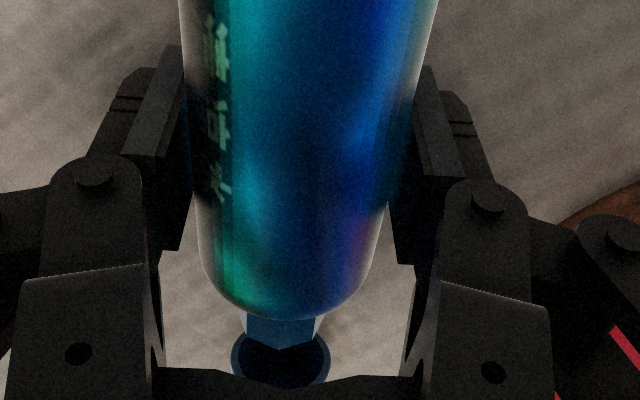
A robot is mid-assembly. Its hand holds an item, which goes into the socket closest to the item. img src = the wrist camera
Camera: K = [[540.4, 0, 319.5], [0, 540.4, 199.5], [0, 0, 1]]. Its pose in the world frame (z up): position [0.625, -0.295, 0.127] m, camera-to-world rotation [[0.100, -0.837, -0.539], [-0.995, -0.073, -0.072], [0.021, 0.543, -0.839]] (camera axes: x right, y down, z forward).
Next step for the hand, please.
Swing the item's rear end 11° away from the camera, pivoting on its leading end. Shift the item 1.0 mm right and 2.3 mm away from the camera. Then guide it straight in.
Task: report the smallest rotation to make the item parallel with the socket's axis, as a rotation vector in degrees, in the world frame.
[0, 11, 0]
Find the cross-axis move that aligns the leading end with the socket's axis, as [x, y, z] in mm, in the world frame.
[0.0, -1.0, -2.3]
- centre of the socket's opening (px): (281, 355)
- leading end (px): (281, 310)
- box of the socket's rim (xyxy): [237, 324, 323, 392]
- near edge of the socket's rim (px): (277, 392)
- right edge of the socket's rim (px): (324, 358)
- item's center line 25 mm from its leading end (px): (286, 248)
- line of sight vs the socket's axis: 41°
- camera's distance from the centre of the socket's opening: 16.2 cm
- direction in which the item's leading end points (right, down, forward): [-0.10, 0.72, 0.68]
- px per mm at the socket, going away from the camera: 2.7
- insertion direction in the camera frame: [-0.10, 0.84, 0.54]
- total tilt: 11°
